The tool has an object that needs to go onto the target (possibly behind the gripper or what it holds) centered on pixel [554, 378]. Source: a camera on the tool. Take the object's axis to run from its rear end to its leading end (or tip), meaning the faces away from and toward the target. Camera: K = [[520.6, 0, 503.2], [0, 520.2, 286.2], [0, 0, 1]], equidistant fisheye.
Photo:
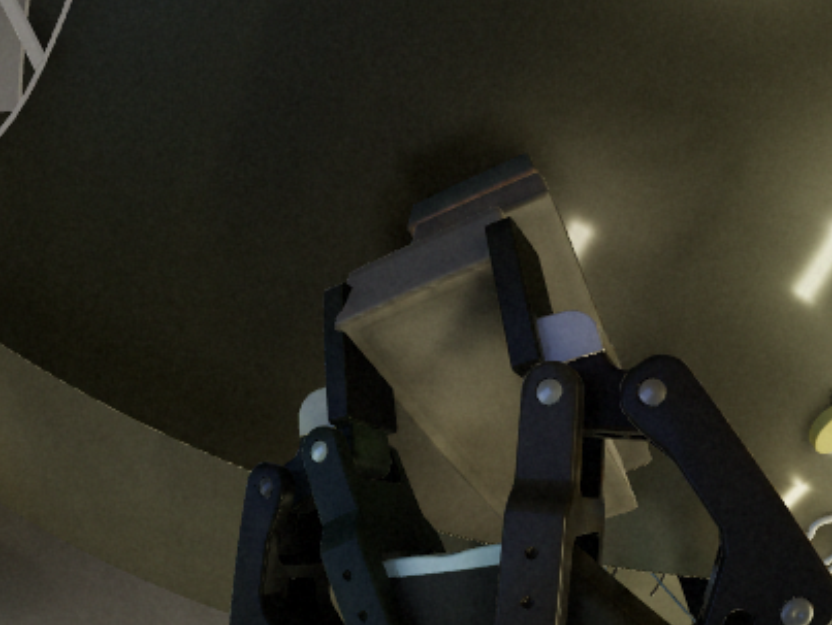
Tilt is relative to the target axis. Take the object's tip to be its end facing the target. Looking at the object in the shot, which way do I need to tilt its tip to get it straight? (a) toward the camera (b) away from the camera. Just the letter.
b
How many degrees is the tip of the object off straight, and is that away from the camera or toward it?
7°, toward the camera
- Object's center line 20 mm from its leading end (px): (517, 429)
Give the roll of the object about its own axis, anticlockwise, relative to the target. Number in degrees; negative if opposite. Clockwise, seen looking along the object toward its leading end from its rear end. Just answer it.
+1
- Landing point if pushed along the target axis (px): (508, 372)
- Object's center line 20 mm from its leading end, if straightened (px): (515, 424)
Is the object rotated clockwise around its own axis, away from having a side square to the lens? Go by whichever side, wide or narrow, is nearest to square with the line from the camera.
No
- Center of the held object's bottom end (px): (510, 385)
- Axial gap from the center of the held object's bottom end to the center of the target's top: 7.5 mm
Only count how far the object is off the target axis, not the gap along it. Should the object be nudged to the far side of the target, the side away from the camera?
Yes
